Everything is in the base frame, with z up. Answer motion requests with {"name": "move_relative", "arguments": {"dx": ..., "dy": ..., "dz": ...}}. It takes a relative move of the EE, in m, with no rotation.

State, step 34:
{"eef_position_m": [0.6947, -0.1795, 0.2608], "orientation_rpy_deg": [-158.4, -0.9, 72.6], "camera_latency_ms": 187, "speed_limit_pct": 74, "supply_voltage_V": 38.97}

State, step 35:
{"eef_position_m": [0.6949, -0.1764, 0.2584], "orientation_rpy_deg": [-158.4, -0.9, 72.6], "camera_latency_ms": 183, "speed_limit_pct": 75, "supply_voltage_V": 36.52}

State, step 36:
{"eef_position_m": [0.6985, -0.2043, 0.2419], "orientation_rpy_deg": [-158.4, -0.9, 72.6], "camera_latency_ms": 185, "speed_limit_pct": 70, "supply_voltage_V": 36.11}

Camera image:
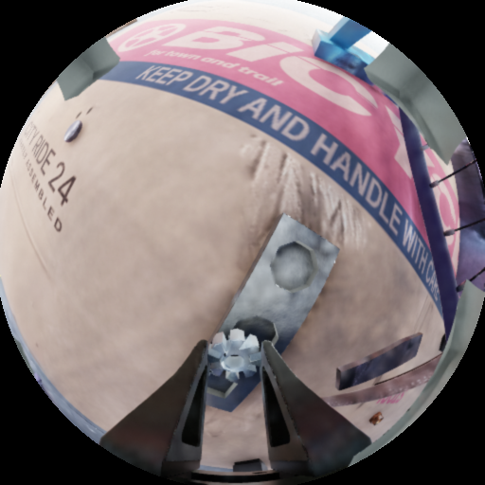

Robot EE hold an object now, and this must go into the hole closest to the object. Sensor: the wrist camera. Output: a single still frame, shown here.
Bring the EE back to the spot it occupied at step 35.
{"name": "move_relative", "arguments": {"dx": -0.0036, "dy": 0.0279, "dz": 0.0165}}
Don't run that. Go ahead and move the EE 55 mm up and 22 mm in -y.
{"name": "move_relative", "arguments": {"dx": 0.0000, "dy": -0.0220, "dz": 0.0550}}
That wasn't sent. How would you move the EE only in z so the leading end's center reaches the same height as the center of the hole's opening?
{"name": "move_relative", "arguments": {"dx": 0.0000, "dy": 0.0000, "dz": -0.0095}}
